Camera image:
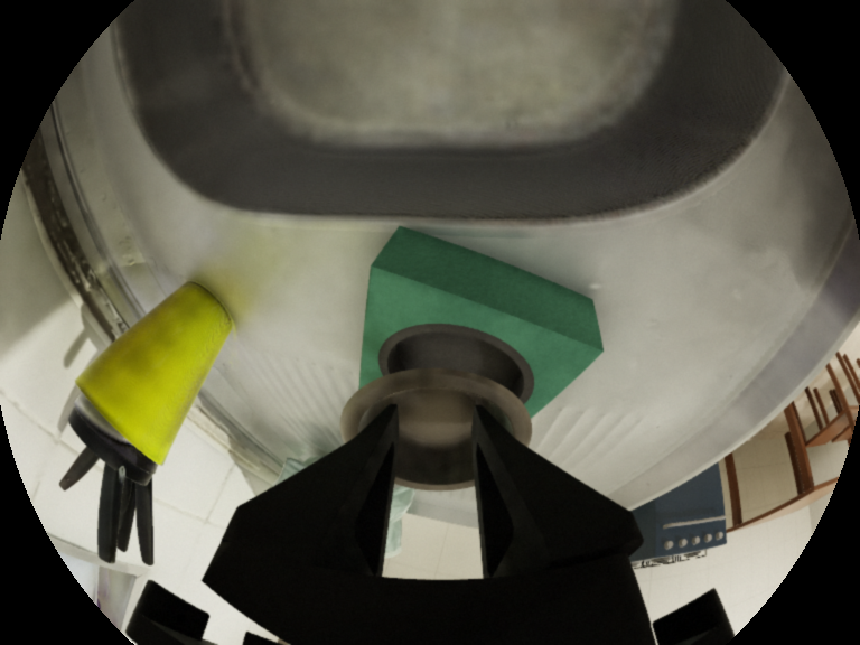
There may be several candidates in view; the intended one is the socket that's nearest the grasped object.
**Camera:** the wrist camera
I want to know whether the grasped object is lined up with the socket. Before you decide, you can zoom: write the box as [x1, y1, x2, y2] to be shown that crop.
[320, 250, 560, 490]
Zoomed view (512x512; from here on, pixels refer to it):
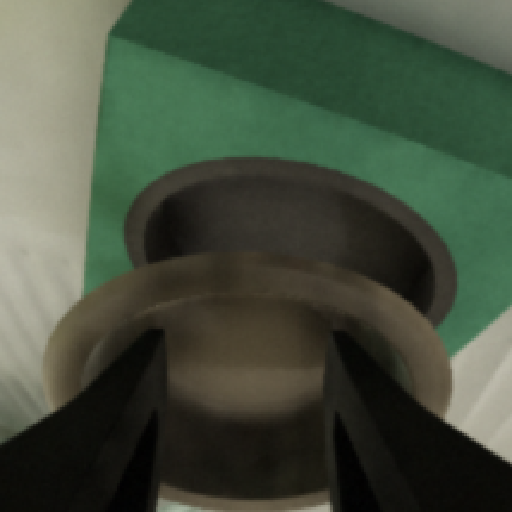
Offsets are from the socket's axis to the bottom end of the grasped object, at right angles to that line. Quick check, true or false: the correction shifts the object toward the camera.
True
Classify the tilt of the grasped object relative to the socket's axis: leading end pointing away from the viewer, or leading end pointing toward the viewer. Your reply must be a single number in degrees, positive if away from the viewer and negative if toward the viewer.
18
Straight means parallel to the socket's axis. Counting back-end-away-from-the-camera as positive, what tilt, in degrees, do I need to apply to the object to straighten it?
18 degrees
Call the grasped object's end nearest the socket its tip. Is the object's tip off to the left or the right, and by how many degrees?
The left, 9°
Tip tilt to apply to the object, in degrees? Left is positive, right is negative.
-9°
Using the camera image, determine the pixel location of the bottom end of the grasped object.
x=248, y=343
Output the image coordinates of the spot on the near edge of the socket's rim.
x=311, y=181
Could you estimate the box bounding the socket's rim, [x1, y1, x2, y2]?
[143, 174, 435, 352]
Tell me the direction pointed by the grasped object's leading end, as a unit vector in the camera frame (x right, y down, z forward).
[0.05, -0.48, 0.88]
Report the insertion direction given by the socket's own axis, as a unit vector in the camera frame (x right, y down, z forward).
[0.24, -0.69, 0.68]
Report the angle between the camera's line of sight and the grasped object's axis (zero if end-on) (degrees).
46
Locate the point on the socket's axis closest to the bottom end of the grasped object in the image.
x=274, y=324
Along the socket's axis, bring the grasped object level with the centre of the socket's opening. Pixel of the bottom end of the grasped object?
x=260, y=300
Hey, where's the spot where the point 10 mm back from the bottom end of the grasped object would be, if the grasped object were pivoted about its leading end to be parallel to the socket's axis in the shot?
x=235, y=390
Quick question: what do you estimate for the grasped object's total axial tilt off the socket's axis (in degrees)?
20
